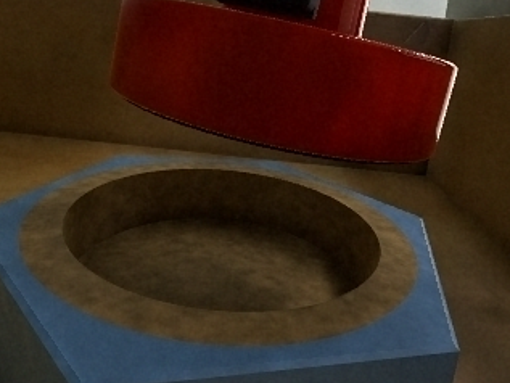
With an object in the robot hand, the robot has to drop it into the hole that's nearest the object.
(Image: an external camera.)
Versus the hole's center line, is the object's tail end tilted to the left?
no

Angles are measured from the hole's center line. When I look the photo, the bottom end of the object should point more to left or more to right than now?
right

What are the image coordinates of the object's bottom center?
x=270, y=114

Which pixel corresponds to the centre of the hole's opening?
x=227, y=216

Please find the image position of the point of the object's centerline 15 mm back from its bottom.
x=284, y=52

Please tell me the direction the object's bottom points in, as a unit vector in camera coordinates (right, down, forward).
[-0.21, 0.96, 0.16]

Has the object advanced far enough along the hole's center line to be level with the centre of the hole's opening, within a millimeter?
no

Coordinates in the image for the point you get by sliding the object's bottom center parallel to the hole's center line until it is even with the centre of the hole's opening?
x=257, y=221
